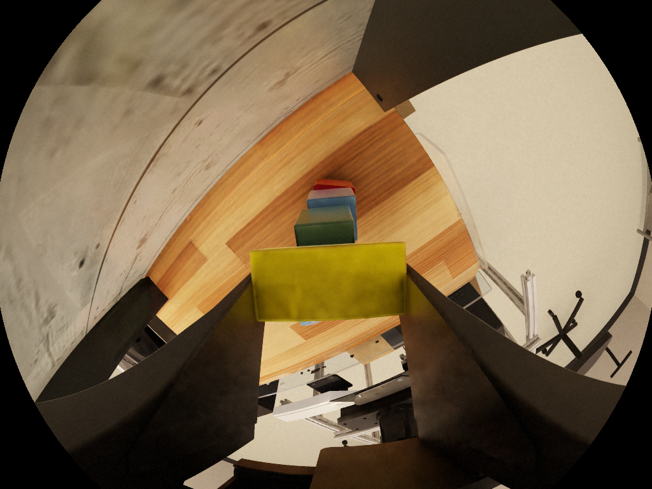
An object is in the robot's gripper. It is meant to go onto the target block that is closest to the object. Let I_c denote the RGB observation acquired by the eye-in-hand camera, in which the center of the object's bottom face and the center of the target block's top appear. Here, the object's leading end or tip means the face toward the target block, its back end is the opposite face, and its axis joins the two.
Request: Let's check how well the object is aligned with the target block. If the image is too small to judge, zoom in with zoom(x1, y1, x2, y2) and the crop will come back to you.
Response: zoom(220, 170, 440, 390)
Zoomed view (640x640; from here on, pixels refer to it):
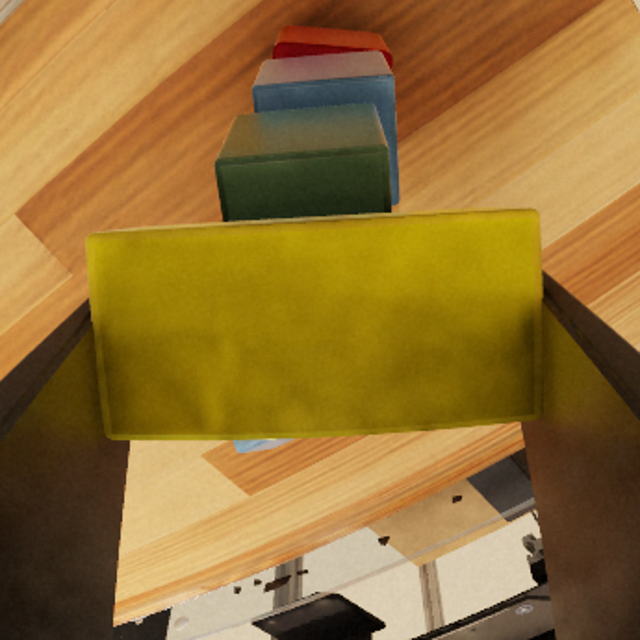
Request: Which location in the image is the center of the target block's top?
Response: [308, 233]
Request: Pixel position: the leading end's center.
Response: [319, 301]
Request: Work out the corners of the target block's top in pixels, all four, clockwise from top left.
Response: [212, 162], [388, 147], [395, 298], [237, 310]
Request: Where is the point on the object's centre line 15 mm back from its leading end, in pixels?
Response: [318, 316]
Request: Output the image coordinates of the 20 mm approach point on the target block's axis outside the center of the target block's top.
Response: [306, 294]
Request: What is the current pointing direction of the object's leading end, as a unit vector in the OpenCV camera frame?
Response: [0.03, -0.02, 1.00]
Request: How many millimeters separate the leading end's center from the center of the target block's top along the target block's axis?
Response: 6.9 mm
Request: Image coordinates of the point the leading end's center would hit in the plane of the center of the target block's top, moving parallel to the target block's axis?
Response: [319, 281]
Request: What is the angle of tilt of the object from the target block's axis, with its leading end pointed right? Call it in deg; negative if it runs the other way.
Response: 1
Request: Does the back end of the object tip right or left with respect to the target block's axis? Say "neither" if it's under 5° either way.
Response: neither
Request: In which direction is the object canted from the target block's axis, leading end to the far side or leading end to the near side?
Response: Far side
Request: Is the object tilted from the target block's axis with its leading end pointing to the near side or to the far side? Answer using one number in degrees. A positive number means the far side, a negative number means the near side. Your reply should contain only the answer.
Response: 24
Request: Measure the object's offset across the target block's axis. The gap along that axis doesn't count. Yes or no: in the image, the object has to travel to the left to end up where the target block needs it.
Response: Yes
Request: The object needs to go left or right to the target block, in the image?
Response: Left
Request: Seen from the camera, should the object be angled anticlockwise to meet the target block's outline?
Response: Yes
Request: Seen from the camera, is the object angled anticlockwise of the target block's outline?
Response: No
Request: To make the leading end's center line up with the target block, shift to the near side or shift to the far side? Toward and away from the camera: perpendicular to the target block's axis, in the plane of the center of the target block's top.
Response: Near side
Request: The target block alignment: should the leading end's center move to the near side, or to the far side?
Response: Near side
